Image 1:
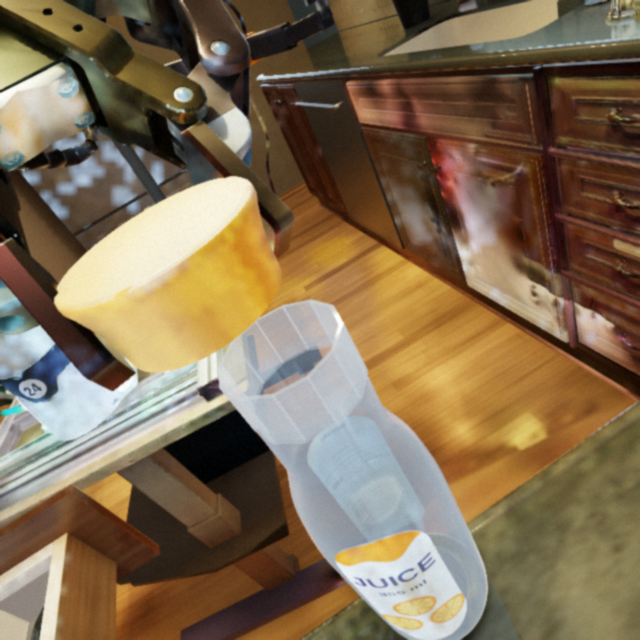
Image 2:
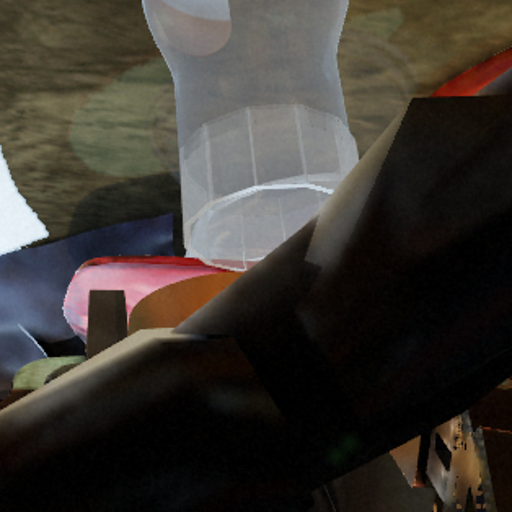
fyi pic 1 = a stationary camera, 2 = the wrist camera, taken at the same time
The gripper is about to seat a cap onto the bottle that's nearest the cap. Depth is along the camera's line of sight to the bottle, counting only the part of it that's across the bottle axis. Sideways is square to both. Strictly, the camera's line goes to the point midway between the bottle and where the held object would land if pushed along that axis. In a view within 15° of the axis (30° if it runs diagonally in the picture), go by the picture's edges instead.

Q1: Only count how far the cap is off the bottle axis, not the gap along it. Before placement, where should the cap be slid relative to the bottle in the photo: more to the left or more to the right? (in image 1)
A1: It should be slid more to the right.
